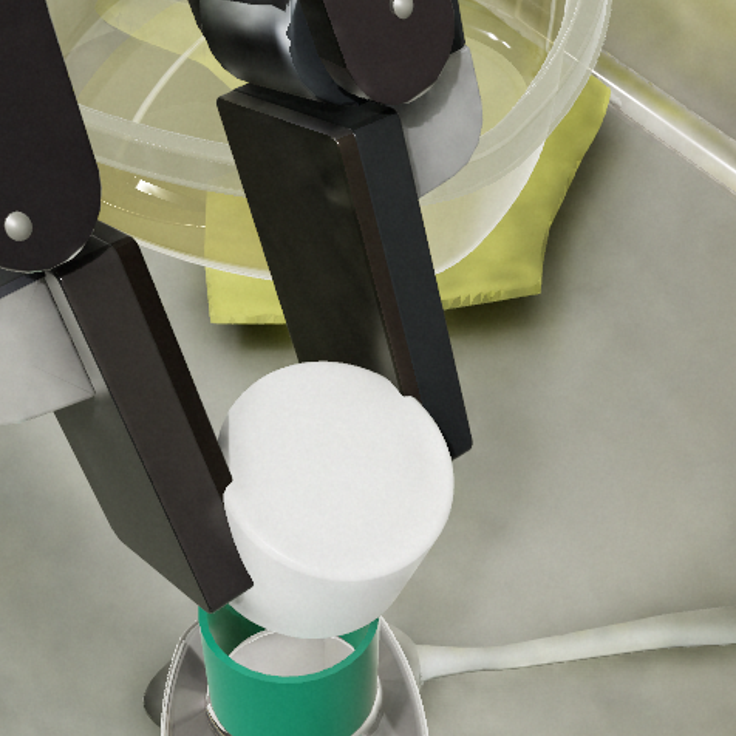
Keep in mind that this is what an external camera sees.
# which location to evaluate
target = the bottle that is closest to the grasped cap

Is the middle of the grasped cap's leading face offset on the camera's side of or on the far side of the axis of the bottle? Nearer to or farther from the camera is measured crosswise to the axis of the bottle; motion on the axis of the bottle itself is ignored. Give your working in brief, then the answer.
Leading end at (307, 536), bottle at (289, 608)
Gap along the axis ≈ 9.5 mm
Pushed straight on, it lands at (308, 590)
Its miss has a component of 18.0 px away from the camera
Scale that way ≈ 6.99 px/mm
Offset = 18.0 / 6.99 = 2.6 mm
So: far side
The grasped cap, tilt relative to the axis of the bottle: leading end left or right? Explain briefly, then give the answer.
Leading end at (307, 536)
10 mm back along its center line: (324, 499)
If it were straight, that would be at (305, 473)
The difference has a component of 18.0 px right
At about 9.97 px/mm, that's 18.0 / 9.97 = 1.8 mm
Its top leans asin(1.8 / 10) = 10° that way, so its leading end points left
So: left
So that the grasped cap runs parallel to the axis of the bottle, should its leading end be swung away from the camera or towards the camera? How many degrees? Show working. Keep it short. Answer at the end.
Leading end at (307, 536)
10 mm back along its center line: (324, 499)
If it were straight, that would be at (305, 473)
The difference has a component of 22.4 px towards the camera
At about 7.32 px/mm, that's 22.4 / 7.32 = 3.1 mm
Its top leans asin(3.1 / 10) = 18° that way, so its leading end points away from the camera
So: towards, 18°
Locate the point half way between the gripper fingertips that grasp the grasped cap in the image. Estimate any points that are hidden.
(299, 498)
